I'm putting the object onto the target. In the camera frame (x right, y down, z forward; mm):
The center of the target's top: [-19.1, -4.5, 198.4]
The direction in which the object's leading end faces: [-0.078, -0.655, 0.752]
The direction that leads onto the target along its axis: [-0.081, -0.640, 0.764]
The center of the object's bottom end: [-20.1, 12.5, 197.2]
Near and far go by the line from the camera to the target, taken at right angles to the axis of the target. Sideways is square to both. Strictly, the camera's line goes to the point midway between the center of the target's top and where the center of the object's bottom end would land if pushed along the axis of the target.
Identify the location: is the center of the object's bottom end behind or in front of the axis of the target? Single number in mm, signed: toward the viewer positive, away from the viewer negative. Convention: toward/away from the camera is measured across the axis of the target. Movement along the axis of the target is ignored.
-12.4
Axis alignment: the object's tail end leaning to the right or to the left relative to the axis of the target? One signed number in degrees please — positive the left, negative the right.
0
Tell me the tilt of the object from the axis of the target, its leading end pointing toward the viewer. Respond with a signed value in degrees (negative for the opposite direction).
1
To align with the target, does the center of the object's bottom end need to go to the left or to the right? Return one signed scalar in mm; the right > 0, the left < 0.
1.2
